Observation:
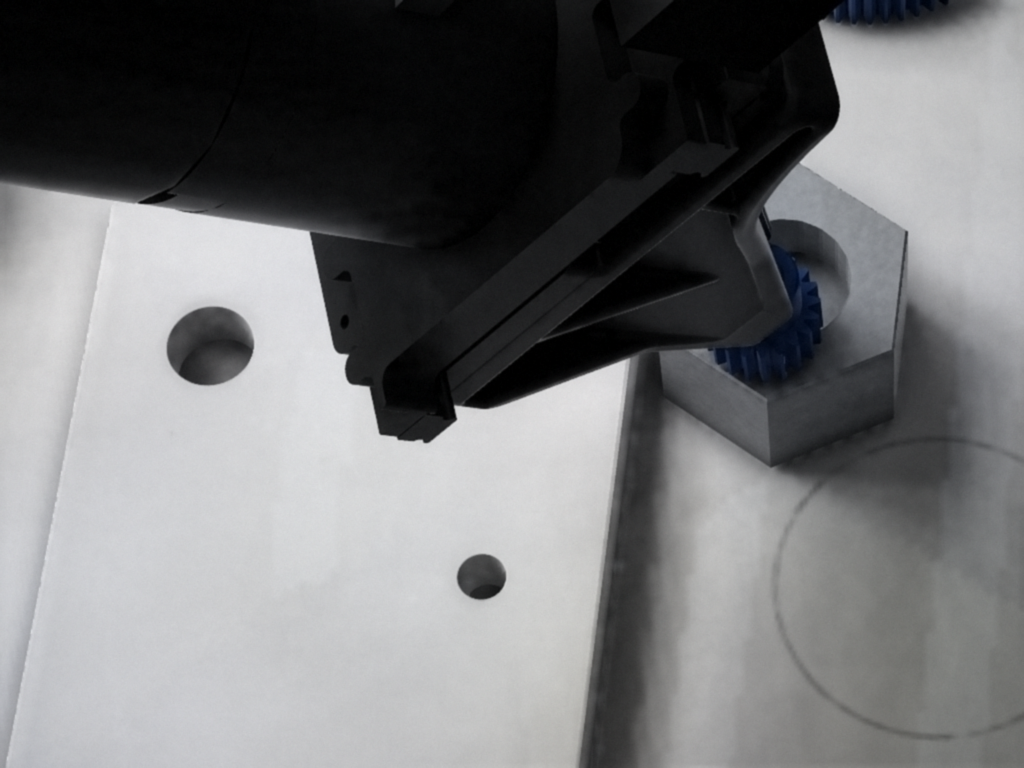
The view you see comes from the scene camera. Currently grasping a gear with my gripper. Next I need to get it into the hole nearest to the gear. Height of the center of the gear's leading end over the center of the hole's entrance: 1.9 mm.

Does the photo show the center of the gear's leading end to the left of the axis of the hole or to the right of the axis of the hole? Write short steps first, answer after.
Bottom at [763, 328], hole at [782, 279]
Gap along the axis ≈ 1.9 mm
Pushed straight in, it lands at [763, 333]
Its miss has a component of 21.7 px left
Scale that way ≈ 5.36 px/mm
Offset = 21.7 / 5.36 = 4.0 mm
Answer: left
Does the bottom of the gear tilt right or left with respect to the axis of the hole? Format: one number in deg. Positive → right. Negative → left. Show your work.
Bottom at [763, 328]
10 mm back along its center line: [760, 305]
If it were straight, that would be at [762, 304]
The difference has a component of 1.9 px left
At about 5.45 px/mm, that's 1.9 / 5.45 = 0.3 mm
Its back end leans asin(0.3 / 10) = 2° that way, so its bottom points right
Answer: 2
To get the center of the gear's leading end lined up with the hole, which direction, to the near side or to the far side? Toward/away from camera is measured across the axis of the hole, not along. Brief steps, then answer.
Bottom at [763, 328], hole at [782, 279]
Gap along the axis ≈ 1.9 mm
Pushed straight in, it lands at [763, 333]
Its miss has a component of 53.3 px to the near side
Scale that way ≈ 4.75 px/mm
Offset = 53.3 / 4.75 = 11.2 mm
Answer: far side
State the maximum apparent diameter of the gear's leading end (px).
119 px
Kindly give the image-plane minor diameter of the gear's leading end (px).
106 px
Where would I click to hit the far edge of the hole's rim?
[779, 219]
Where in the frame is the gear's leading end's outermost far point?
[760, 275]
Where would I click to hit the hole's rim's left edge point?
[714, 283]
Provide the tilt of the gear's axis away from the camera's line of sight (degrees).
26°
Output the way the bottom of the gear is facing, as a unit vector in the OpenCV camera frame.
[0.11, 0.42, 0.90]
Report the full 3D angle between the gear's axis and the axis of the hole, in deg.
2°
